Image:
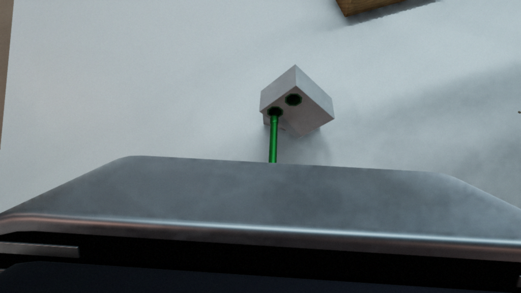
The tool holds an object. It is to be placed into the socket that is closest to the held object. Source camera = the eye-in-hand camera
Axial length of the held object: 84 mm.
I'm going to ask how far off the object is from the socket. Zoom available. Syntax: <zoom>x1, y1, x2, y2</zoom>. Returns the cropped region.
<zoom>240, 70, 340, 170</zoom>
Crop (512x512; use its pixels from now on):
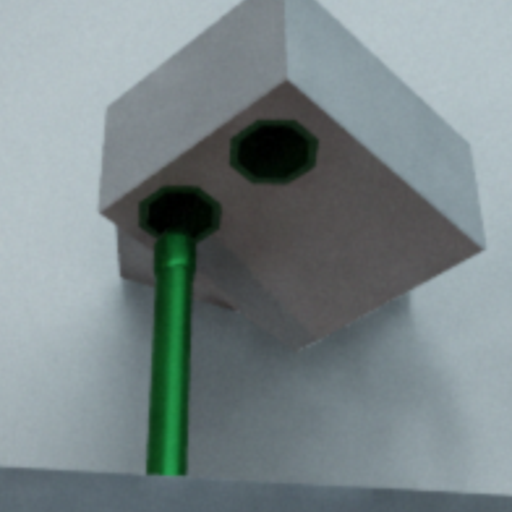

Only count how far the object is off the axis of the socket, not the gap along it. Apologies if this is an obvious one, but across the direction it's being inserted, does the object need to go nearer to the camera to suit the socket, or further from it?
nearer

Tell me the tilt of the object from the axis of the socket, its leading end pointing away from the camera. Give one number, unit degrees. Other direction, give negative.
-5

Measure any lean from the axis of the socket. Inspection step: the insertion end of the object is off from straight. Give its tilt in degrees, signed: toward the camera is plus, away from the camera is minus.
5°

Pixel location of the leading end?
[176, 230]

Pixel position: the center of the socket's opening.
[179, 215]

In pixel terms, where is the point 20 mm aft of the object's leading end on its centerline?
[171, 344]

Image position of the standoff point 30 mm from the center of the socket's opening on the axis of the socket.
[174, 381]

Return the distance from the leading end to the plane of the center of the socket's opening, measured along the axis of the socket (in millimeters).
1

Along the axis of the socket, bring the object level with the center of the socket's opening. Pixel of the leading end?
[176, 223]

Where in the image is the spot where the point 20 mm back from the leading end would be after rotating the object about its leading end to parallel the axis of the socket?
[172, 337]

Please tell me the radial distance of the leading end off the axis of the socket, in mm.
2

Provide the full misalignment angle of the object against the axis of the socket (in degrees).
5
